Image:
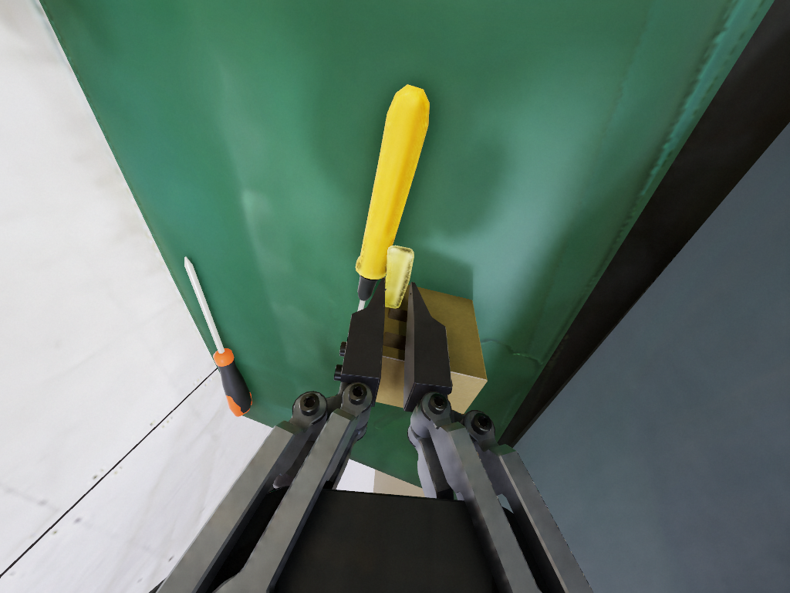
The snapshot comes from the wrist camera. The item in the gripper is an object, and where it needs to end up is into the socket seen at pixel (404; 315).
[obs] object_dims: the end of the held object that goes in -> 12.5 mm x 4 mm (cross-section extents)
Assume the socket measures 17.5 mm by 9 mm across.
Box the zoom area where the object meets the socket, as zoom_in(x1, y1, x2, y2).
zoom_in(340, 250, 450, 360)
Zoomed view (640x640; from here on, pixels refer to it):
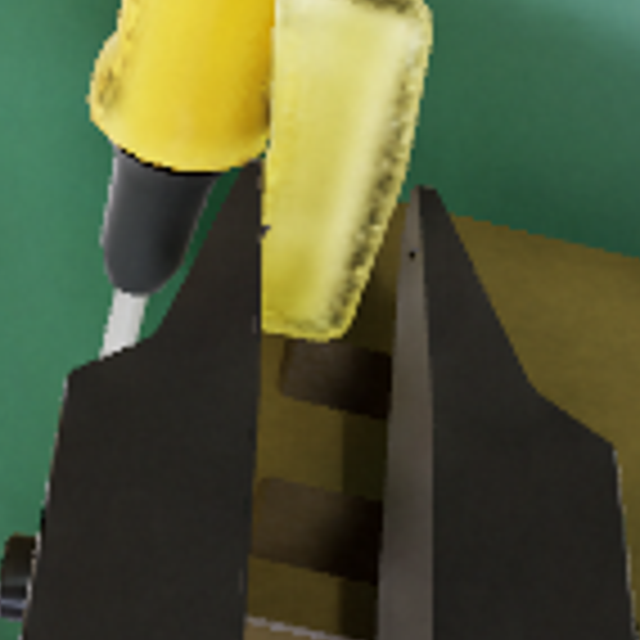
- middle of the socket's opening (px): (375, 383)
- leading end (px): (284, 325)
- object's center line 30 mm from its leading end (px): (357, 46)
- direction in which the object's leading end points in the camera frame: [-0.21, 0.76, 0.61]
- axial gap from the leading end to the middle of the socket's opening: 0.9 mm
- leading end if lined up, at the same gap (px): (377, 376)
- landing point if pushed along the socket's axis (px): (283, 332)
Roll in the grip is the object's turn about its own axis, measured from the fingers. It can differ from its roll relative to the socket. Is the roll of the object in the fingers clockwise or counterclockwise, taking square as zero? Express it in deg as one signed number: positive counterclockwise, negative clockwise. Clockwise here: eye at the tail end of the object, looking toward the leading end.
+3
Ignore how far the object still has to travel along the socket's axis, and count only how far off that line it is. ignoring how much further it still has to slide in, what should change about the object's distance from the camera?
make it closer
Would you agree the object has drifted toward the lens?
No
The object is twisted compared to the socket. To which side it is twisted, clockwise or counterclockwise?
Counterclockwise
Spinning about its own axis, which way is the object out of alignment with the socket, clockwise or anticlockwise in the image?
It's out anticlockwise.
